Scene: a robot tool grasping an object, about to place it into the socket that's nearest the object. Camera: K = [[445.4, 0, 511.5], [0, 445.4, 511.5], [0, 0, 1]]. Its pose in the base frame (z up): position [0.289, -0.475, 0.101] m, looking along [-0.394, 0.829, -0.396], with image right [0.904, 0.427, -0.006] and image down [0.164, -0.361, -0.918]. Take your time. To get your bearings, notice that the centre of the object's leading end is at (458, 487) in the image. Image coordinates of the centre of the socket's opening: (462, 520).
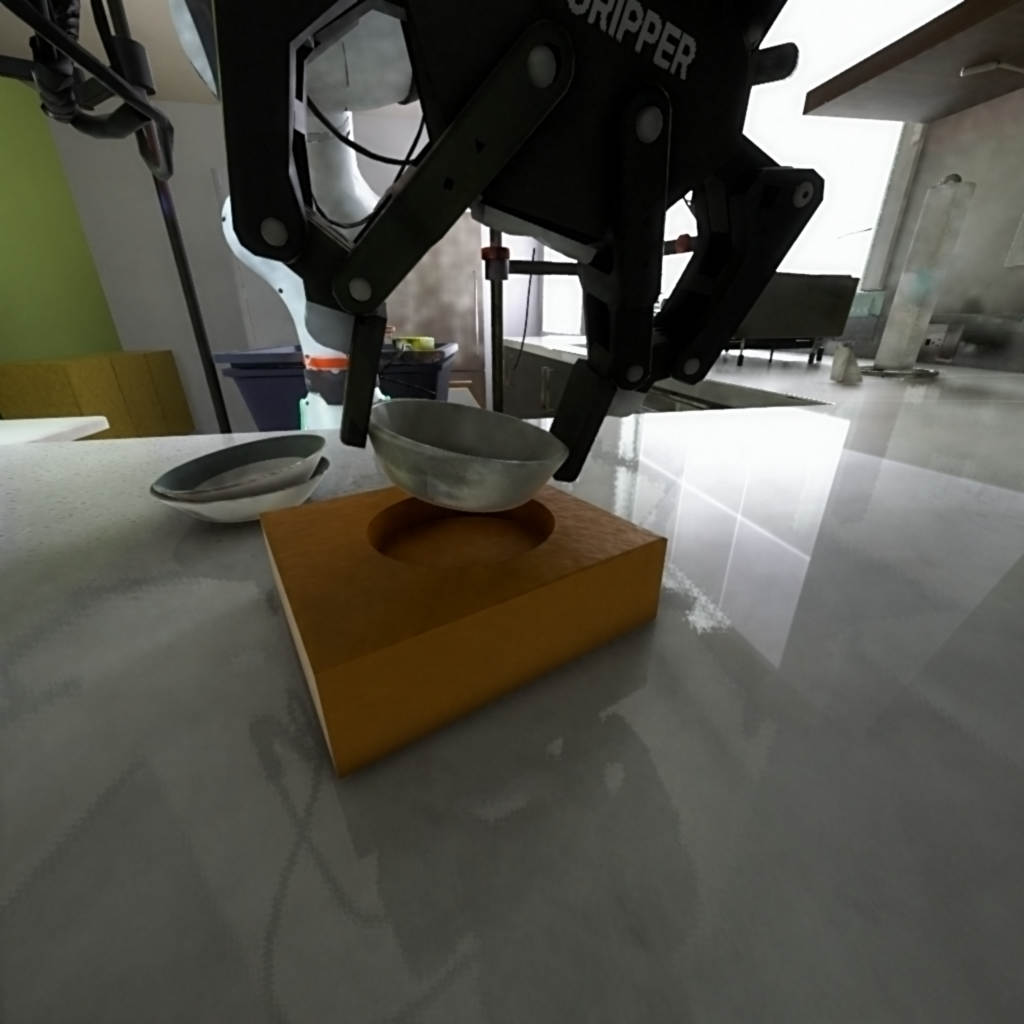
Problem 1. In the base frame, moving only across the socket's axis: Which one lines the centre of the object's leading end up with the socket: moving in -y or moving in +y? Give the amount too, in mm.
+y, 0.8 mm
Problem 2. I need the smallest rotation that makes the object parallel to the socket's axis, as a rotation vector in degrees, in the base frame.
[5, -12, 0]
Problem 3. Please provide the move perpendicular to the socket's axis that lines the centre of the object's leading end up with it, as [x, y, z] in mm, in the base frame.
[0.5, 0.8, 0.0]
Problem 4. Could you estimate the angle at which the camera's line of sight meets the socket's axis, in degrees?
66°
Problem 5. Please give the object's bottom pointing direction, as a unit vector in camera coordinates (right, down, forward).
[-0.22, 0.89, 0.39]
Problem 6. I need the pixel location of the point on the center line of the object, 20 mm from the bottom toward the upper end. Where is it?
(468, 432)
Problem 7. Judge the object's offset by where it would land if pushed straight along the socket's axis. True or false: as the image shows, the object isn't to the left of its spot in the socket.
False
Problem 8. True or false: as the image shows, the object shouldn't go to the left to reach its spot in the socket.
True
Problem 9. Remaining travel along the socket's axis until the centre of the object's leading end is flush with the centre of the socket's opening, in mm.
13.3 mm
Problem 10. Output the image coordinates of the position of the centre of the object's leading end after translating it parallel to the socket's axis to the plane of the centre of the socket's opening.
(460, 521)
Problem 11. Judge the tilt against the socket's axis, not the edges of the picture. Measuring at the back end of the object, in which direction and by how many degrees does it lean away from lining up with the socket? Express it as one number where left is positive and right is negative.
-13°
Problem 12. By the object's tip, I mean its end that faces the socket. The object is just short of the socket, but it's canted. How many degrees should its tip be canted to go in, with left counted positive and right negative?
-13°
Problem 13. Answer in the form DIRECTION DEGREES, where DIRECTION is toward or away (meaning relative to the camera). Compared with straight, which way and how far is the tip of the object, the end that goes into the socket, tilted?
away 2
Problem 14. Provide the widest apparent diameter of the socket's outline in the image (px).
189 px
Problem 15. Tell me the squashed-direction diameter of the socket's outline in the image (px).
78 px
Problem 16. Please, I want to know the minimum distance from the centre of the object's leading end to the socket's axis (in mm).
1.0 mm
